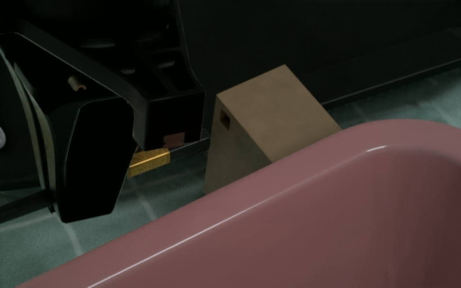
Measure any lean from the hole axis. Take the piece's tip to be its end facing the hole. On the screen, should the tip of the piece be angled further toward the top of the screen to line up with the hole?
Yes

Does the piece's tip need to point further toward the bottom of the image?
No

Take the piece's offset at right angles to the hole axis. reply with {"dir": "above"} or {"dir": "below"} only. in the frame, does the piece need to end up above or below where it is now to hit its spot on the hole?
{"dir": "above"}

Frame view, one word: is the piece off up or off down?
down

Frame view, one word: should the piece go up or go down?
up

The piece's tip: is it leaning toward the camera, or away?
toward

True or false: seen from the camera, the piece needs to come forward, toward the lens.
True

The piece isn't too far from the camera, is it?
Yes, it is.
